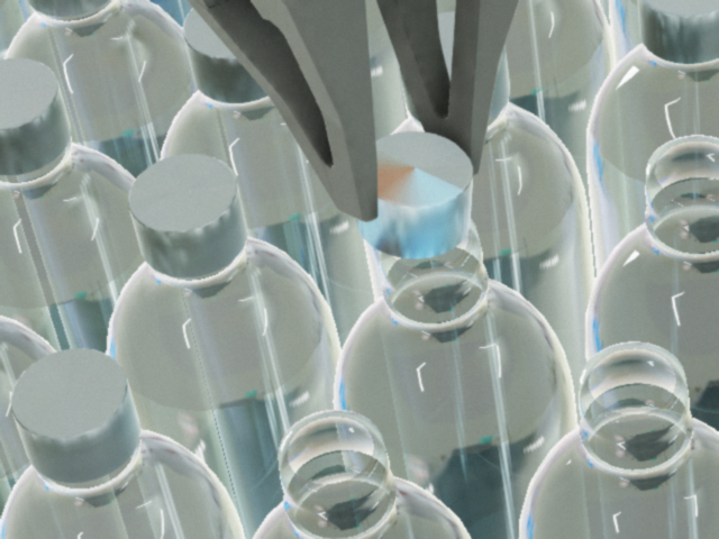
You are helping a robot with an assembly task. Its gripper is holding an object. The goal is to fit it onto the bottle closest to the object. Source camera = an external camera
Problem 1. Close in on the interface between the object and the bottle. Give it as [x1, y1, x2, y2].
[320, 120, 510, 310]
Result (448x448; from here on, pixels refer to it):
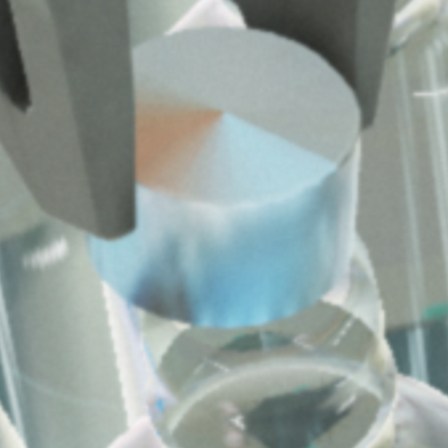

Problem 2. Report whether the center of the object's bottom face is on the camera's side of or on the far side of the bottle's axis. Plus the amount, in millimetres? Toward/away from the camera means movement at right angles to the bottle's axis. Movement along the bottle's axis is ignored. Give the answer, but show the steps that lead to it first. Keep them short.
Leading end at [219, 235], bottle at [254, 280]
Gap along the axis ≈ 3.9 mm
Pushed straight on, it lands at [223, 261]
Its miss has a component of 23.6 px away from the camera
Scale that way ≈ 6.89 px/mm
Offset = 23.6 / 6.89 = 3.4 mm
=> Far side, 3.4 mm

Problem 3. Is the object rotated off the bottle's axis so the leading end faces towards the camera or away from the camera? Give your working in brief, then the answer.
If it were straight, the object would be seen about 45° from end-on
It's seen about 48° from end-on
Its upper end leans 48 - 45 = 3° away from the camera, so its leading end points towards the camera
=> Towards

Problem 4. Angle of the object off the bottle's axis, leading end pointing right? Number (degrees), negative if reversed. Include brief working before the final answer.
Leading end at [219, 235]
10 mm back along its center line: [222, 163]
If it were straight, that would be at [207, 167]
The difference has a component of 14.7 px right
At about 9.78 px/mm, that's 14.7 / 9.78 = 1.5 mm
Its upper end leans asin(1.5 / 10) = 9° that way, so its leading end points left
=> -9

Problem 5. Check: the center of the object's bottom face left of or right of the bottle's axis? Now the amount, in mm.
Left, 2.9 mm

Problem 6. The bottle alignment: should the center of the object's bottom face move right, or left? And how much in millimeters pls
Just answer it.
Right, 2.9 mm
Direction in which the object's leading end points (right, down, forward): [-0.02, 0.73, 0.69]
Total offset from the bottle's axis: 4.5 mm
